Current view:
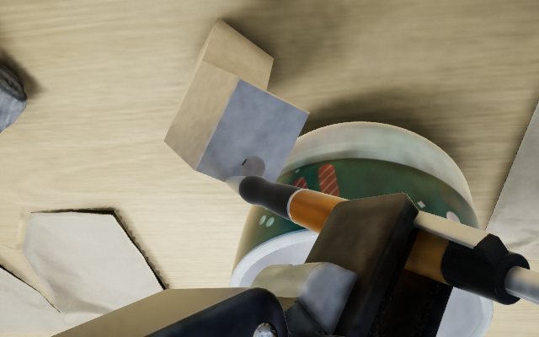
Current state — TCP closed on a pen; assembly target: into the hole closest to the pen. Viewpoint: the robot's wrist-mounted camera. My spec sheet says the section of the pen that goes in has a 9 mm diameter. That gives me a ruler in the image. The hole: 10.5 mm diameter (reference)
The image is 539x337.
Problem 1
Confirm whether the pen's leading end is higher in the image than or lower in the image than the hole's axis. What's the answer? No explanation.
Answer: Lower
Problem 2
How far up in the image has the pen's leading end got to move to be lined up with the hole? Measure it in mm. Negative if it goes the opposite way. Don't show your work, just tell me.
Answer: 2.8
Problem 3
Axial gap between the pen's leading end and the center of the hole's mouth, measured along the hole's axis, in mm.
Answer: 1.5 mm
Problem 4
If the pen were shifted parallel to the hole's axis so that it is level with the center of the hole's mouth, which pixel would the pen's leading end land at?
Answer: (227, 179)
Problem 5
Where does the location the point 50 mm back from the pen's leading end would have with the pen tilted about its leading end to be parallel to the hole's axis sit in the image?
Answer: (286, 231)
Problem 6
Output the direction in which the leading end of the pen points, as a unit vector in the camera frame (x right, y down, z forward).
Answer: [-0.49, -0.13, 0.86]
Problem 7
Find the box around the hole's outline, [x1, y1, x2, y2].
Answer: [240, 156, 265, 181]
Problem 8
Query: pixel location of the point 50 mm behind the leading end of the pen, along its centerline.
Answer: (298, 205)
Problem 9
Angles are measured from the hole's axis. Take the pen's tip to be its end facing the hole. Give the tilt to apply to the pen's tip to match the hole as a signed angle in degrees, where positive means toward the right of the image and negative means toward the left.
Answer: +5°
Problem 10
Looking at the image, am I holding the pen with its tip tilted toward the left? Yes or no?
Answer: Yes
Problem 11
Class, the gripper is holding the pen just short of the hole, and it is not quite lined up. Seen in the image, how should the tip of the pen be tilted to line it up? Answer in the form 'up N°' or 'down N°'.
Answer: up 9°
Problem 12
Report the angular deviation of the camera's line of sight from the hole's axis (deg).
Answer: 29°
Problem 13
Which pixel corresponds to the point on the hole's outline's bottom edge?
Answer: (253, 181)
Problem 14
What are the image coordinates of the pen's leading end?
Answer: (228, 180)
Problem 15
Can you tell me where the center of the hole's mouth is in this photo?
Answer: (252, 168)
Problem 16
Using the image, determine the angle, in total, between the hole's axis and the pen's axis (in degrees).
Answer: 10°
